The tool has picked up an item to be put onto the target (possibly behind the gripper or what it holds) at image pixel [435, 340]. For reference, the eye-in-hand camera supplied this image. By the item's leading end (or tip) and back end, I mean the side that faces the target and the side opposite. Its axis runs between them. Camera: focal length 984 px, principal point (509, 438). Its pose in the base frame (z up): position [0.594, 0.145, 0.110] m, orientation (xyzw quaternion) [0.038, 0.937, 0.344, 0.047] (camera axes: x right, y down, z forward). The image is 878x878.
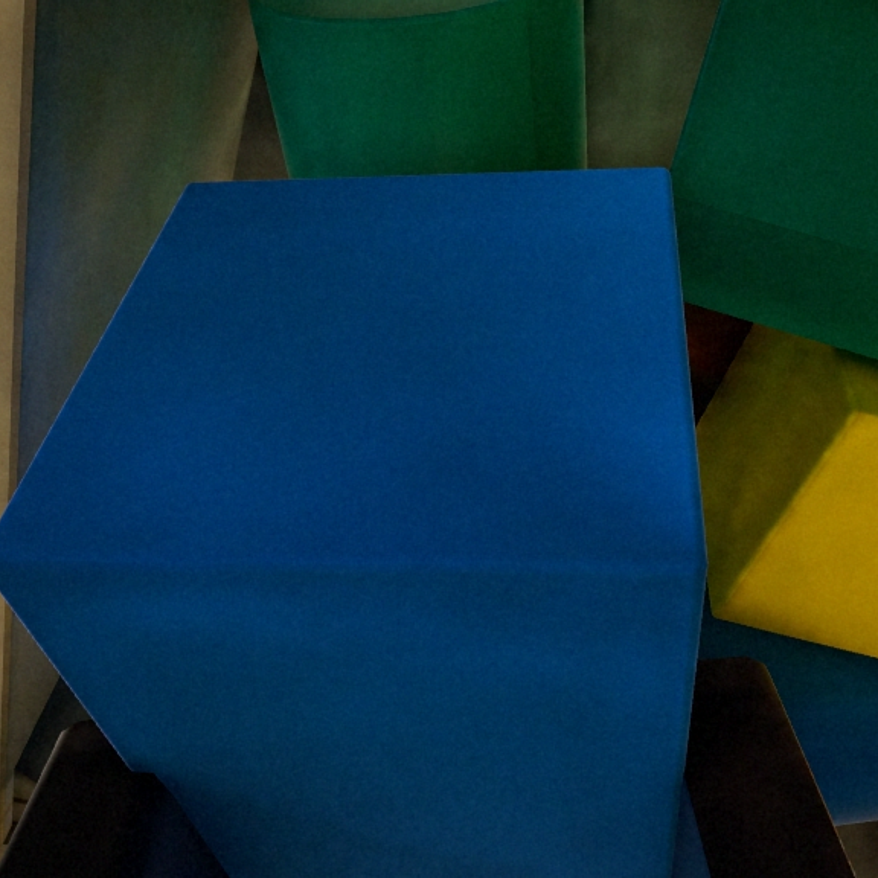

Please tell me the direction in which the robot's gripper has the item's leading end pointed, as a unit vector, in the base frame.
[-0.01, -0.08, -1.00]

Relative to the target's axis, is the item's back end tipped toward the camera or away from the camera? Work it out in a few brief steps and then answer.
If it were straight, the item would be seen about 44° from end-on
It's seen about 49° from end-on
Its back end leans 49 - 44 = 5° away from the camera, so its leading end points toward the camera
Answer: away

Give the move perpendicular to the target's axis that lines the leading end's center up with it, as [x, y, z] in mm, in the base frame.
[5.2, -1.5, 0.0]

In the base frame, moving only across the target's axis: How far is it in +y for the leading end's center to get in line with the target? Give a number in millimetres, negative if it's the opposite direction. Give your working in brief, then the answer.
Move right ≈ -5.4 mm, along [-0.96, 0.27, 0.00]
Move away from the camera ≈ -0.1 mm, along [0.27, 0.96, 0.00]
y: -5.4 × 0.27 + -0.1 × 0.96 = -1.6 mm
Answer: -1.6

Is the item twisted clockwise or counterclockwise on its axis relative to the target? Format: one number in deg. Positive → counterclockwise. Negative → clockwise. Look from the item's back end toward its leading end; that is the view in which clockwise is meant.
-1

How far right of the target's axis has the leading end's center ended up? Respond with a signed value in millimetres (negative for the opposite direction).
5.4

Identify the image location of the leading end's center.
(471, 499)

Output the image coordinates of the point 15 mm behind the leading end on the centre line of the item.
(452, 662)

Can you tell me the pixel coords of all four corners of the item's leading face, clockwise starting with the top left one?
(184, 178), (671, 162), (646, 694), (360, 689)

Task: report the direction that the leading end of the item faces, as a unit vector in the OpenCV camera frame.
[0.06, -0.71, 0.70]

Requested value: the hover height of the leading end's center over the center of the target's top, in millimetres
20.6

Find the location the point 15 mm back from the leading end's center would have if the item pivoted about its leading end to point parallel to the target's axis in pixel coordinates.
(452, 652)

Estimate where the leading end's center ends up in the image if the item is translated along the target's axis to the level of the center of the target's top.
(491, 350)
